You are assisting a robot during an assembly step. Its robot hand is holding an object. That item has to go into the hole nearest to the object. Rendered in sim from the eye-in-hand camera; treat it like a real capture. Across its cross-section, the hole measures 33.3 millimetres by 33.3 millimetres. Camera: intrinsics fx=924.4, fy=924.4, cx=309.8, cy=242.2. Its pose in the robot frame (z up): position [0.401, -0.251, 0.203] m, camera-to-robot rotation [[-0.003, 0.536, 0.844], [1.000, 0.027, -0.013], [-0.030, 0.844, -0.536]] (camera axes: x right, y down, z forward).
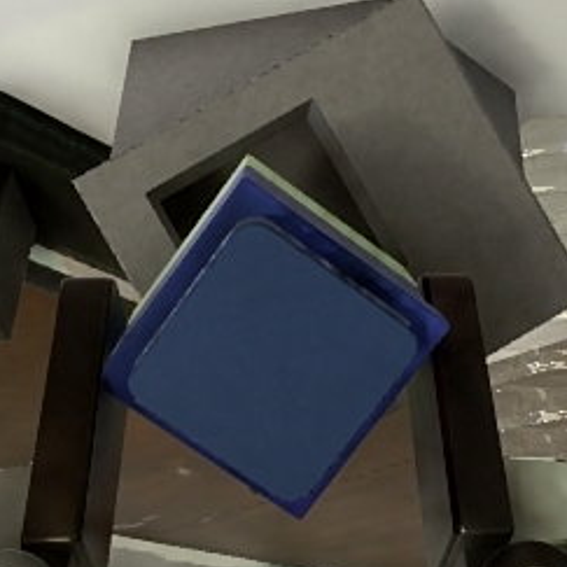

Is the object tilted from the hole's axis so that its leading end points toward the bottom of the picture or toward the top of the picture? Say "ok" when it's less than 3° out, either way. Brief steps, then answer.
Leading end at [269, 288]
30 mm back along its center line: [272, 336]
If it were straight, that would be at [272, 295]
The difference has a component of 42.1 px toward the bottom of the picture
At about 7.57 px/mm, that's 42.1 / 7.57 = 5.6 mm
Its tail end leans asin(5.6 / 30) = 11° that way, so its leading end points toward the top of the picture
Answer: up

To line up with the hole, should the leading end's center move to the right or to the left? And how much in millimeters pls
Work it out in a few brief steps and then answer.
Leading end at [269, 288], hole at [277, 229]
Gap along the axis ≈ 6.1 mm
Pushed straight in, it lands at [269, 287]
Its miss has a component of 8.3 px to the left
Scale that way ≈ 5.84 px/mm
Offset = 8.3 / 5.84 = 1.4 mm
Answer: right, 1.4 mm

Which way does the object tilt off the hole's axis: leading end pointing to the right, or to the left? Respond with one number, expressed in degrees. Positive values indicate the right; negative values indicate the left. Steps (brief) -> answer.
Leading end at [269, 288]
30 mm back along its center line: [272, 336]
If it were straight, that would be at [272, 295]
The difference has a component of 0.2 px to the right
At about 7.56 px/mm, that's 0.2 / 7.56 = 0.0 mm
Its tail end leans asin(0.0 / 30) = 0° that way
Answer: 0

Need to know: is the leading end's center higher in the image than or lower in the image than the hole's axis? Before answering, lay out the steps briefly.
Leading end at [269, 288], hole at [277, 229]
Gap along the axis ≈ 6.1 mm
Pushed straight in, it lands at [269, 287]
Its miss has a component of 58.3 px toward the bottom of the picture
Scale that way ≈ 5.84 px/mm
Offset = 58.3 / 5.84 = 10.0 mm
Answer: lower

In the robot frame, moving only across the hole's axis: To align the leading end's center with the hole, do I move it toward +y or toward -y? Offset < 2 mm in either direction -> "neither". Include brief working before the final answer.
Move to the right ≈ 1.4 mm, along [0.04, 1.00, -0.06]
Move toward the bottom of the picture ≈ -10.0 mm, along [0.52, 0.03, 0.85]
y: 1.4 × 1.0 + -10.0 × 0.03 = 1.1 mm
Answer: neither

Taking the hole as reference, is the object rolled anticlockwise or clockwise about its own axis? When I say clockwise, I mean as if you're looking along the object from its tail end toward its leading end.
anticlockwise

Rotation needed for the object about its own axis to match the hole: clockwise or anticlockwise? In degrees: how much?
clockwise, 24°

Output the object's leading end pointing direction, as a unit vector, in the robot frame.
[0.74, -0.07, -0.67]

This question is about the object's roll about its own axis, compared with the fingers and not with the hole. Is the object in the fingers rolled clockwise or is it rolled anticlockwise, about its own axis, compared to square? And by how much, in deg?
clockwise, 36°

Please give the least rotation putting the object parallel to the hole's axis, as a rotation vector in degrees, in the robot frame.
[0, -11, 1]

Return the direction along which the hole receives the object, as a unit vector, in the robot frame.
[0.85, -0.07, -0.52]
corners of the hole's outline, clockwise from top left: [144, 193], [313, 97], [409, 264], [242, 362]
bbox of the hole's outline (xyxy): [144, 97, 409, 362]
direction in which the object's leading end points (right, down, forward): [-0.05, -0.17, 0.98]
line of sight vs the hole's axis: 2°
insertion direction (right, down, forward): [-0.05, 0.02, 1.00]
